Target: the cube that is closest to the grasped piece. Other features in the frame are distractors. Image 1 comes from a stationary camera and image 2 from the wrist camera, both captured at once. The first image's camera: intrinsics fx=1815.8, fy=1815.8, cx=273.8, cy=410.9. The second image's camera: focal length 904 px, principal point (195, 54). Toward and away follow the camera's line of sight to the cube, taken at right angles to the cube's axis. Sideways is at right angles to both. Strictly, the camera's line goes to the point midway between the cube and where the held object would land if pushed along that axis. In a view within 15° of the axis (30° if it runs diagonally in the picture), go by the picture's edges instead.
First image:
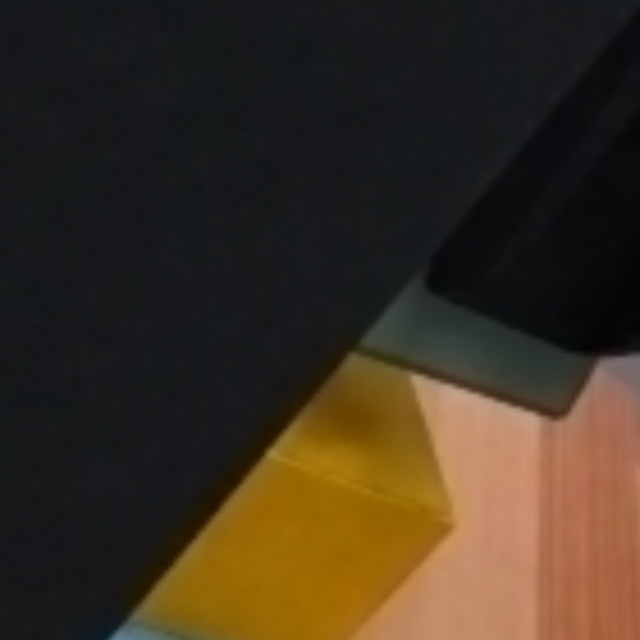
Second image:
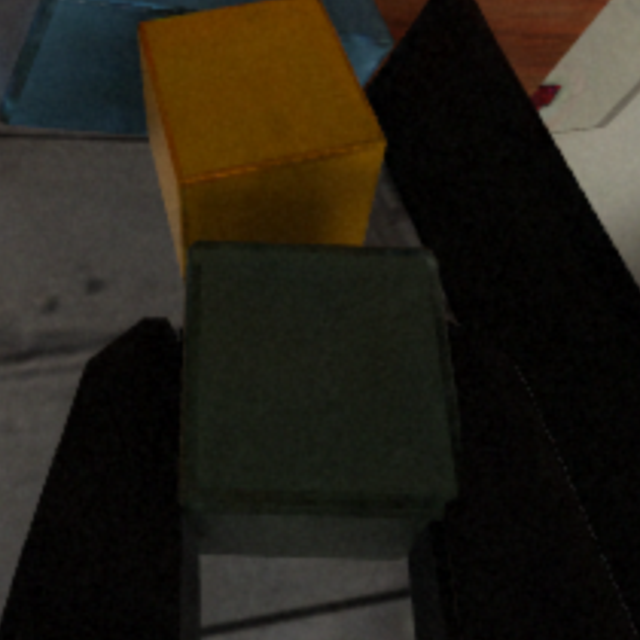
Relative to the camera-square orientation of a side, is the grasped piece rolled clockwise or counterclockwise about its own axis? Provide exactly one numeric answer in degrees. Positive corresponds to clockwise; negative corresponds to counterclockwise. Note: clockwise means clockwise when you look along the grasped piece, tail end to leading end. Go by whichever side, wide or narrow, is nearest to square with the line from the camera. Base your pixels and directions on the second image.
8
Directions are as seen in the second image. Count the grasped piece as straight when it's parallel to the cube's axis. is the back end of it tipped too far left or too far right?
left
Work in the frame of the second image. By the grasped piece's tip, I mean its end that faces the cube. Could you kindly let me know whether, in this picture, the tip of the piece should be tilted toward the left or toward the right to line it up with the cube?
The tip should be tilted toward the left.
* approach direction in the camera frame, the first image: [-0.56, 0.66, 0.50]
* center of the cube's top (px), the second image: (280, 222)
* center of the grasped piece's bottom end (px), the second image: (297, 289)
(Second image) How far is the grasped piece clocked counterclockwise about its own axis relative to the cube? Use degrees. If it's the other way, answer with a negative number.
-3
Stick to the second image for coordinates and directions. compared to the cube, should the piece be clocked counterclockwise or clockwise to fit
counterclockwise
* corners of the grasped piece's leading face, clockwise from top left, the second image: (187, 233), (438, 243), (385, 335), (182, 327)
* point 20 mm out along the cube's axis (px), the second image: (326, 357)
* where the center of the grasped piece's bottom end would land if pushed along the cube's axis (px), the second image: (273, 217)
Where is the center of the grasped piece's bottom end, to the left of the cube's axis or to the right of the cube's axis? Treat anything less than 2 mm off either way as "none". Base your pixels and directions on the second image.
none
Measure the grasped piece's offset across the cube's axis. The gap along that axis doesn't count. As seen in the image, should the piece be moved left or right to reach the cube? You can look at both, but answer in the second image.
Right
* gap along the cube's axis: 11 mm
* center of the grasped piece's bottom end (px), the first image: (407, 330)
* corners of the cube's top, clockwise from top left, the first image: (219, 277), (411, 360), (465, 526), (257, 446)
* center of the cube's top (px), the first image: (340, 399)
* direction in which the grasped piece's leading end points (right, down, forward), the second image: [0.03, -0.80, 0.60]
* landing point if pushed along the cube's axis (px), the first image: (349, 397)
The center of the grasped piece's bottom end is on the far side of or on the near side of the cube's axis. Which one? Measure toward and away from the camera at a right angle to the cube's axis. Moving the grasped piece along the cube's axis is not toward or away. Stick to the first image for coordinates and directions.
far side
